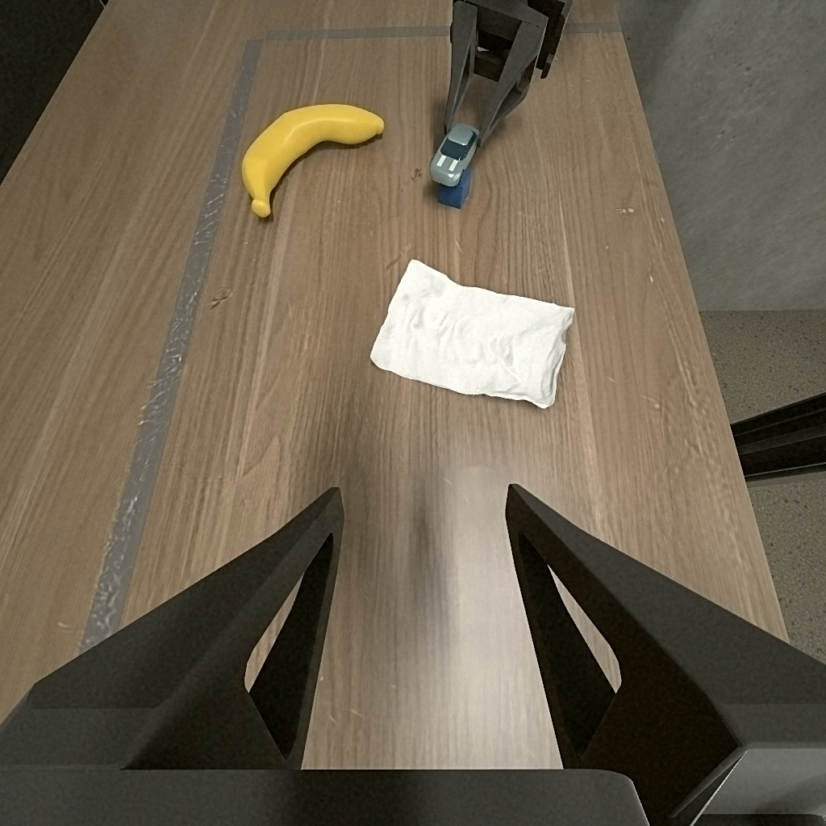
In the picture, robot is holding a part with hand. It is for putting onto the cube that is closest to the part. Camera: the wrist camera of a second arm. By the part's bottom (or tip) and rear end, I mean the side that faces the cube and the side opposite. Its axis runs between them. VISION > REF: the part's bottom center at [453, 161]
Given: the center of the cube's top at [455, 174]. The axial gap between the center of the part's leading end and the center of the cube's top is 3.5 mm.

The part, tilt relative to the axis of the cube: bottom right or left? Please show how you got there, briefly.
Bottom at [453, 161]
20 mm back along its center line: [457, 139]
If it were straight, that would be at [455, 139]
The difference has a component of 2.1 px right
At about 1.09 px/mm, that's 2.1 / 1.09 = 1.9 mm
Its rear end leans asin(1.9 / 20) = 5° that way, so its bottom points left
Answer: Left
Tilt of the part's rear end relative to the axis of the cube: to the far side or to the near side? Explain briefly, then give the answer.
If it were straight, the part would be seen about 55° from end-on
It's seen about 54° from end-on
Its rear end leans 55 - 54 = 1° to the near side, so its bottom points to the far side
Answer: Near side
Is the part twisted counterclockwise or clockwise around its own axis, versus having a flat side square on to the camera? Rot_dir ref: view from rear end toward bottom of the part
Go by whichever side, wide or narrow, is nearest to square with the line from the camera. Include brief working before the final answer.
Across its bottom, its midline runs from [438, 155] to [469, 167]
Square to the camera, that would run from [437, 158] to [470, 164]
So it's rolled about 14° clockwise
Answer: Clockwise
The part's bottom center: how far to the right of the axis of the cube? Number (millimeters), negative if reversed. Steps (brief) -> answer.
Bottom at [453, 161], cube at [455, 174]
Gap along the axis ≈ 3.5 mm
Pushed straight on, it lands at [453, 164]
Its miss has a component of 2.8 px left
Scale that way ≈ 1.02 px/mm
Offset = 2.8 / 1.02 = 2.7 mm
Answer: -2.7
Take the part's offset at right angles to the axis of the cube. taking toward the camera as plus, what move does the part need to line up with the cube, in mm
+12.6 mm
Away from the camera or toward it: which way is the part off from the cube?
away
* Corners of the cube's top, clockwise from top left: [448, 162], [472, 168], [463, 186], [438, 179]
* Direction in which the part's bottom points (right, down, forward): [-0.06, 0.28, 0.96]
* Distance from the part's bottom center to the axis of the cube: 12.9 mm
